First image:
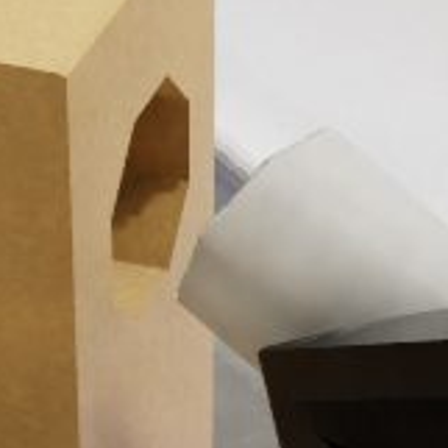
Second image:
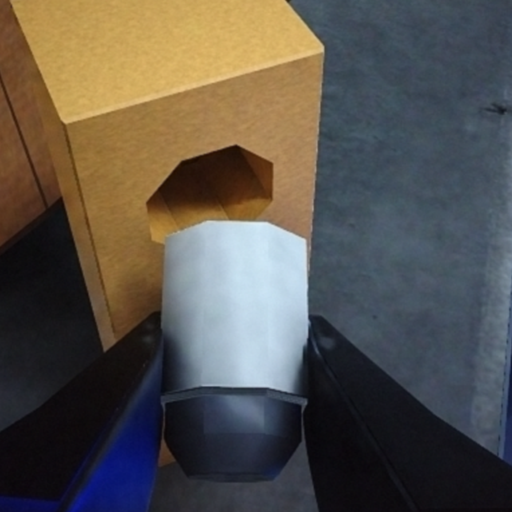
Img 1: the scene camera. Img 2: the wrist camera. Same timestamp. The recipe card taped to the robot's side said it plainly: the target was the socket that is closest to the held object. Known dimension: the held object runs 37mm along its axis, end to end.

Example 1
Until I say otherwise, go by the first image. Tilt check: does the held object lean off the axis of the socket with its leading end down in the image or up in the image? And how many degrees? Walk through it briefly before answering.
Leading end at (262, 220)
10 mm back along its center line: (336, 284)
If it were straight, that would be at (361, 239)
The difference has a component of 49.3 px down in the image
At about 10.23 px/mm, that's 49.3 / 10.23 = 4.8 mm
Its back end leans asin(4.8 / 10) = 29° that way, so its leading end points up in the image
Answer: up, 29°
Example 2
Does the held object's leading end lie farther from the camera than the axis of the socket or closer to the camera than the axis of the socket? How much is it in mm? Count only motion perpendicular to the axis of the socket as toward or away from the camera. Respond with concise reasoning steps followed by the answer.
The first image: leading end at (262, 220), socket at (152, 199)
The second image: leading end at (235, 246), socket at (212, 201)
Let g be the gap along the axis, d the offset away from the first image's camera, and s the offset downward in the first image
s ≈ 0.0 mm
In the first image it looks 10.6 mm out along the axis: 0.96 g + 0.27 d = 10.6
In the second image it looks -0.3 mm across the axis (right is positive): 0.62 d - 0.78 s = -0.3
Solving: g = 11.2 mm, d = -0.5 mm
Answer: closer, 0.5 mm
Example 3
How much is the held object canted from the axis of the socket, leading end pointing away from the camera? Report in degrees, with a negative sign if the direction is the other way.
+9
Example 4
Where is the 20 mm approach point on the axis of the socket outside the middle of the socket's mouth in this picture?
(351, 236)
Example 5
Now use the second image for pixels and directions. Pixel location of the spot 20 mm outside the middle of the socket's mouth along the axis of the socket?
(259, 284)
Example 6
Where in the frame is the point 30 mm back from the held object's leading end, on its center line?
(232, 430)
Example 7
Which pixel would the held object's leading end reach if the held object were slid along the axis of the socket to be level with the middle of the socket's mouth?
(210, 201)
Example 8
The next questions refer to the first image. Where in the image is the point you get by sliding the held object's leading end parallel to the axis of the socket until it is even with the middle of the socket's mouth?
(151, 199)
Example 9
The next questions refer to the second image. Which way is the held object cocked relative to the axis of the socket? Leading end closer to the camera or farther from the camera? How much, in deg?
closer, 12°
